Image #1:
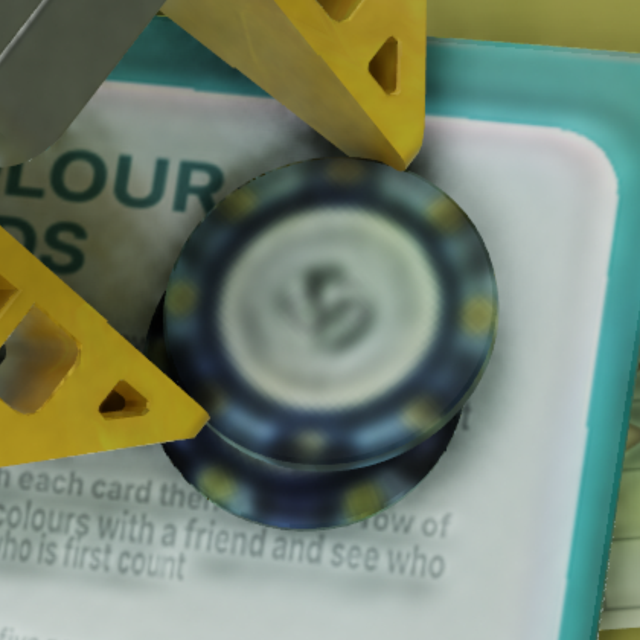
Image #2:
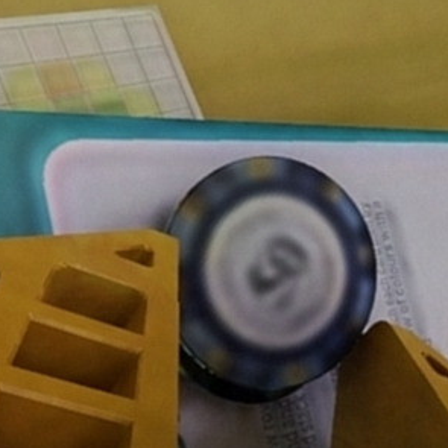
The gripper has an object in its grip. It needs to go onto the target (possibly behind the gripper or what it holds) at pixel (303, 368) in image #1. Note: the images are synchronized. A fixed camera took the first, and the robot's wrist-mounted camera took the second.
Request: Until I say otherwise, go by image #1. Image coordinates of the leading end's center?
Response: (331, 317)
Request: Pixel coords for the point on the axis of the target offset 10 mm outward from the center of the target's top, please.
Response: (303, 354)
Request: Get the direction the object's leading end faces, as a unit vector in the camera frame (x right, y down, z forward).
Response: [0.28, 0.35, 0.89]
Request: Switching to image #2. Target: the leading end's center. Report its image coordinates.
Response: (270, 272)
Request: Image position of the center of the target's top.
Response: (254, 300)
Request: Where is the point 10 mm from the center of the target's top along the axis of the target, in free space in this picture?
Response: (280, 290)
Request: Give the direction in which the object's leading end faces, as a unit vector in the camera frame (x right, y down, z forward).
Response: [-0.39, 0.05, 0.92]
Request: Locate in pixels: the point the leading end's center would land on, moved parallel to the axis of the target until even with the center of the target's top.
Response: (233, 289)
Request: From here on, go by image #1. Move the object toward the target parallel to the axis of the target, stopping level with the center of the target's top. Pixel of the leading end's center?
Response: (331, 339)
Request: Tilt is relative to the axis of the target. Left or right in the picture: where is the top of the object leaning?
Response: Left
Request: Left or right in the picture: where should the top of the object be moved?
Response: Right
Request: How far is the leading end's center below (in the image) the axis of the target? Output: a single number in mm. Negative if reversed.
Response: -4
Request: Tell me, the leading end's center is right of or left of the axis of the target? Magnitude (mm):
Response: 3 mm right
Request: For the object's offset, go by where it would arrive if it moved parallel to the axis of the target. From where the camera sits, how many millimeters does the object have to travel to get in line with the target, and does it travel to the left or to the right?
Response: 3 mm, to the left
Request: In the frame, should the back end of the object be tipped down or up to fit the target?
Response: down
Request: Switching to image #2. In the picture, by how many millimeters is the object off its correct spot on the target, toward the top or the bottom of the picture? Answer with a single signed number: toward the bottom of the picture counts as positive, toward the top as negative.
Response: -4 mm
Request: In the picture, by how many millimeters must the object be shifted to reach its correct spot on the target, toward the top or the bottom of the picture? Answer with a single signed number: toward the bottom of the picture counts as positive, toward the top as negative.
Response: +4 mm
